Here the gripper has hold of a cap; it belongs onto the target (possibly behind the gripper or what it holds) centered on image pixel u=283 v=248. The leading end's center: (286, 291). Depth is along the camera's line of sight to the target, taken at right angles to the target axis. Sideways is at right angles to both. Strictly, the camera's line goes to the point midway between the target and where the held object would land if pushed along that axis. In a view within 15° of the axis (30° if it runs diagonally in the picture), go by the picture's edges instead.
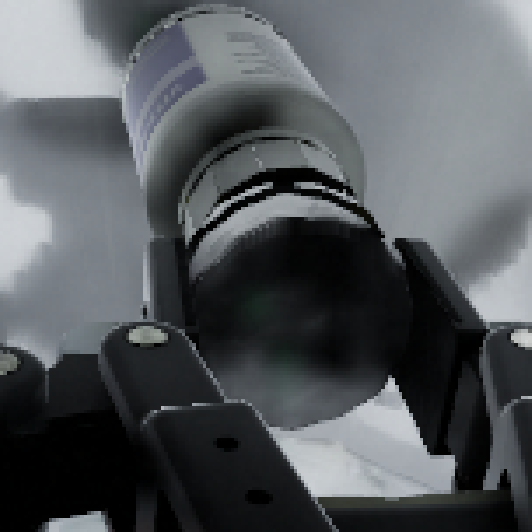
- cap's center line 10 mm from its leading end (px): (296, 315)
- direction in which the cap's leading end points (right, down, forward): [0.00, -0.29, 0.96]
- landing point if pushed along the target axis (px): (269, 252)
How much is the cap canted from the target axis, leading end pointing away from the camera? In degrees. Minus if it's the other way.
+10.6
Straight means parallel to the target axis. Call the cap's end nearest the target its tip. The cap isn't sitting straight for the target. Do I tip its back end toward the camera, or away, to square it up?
Away
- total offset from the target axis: 2.7 mm
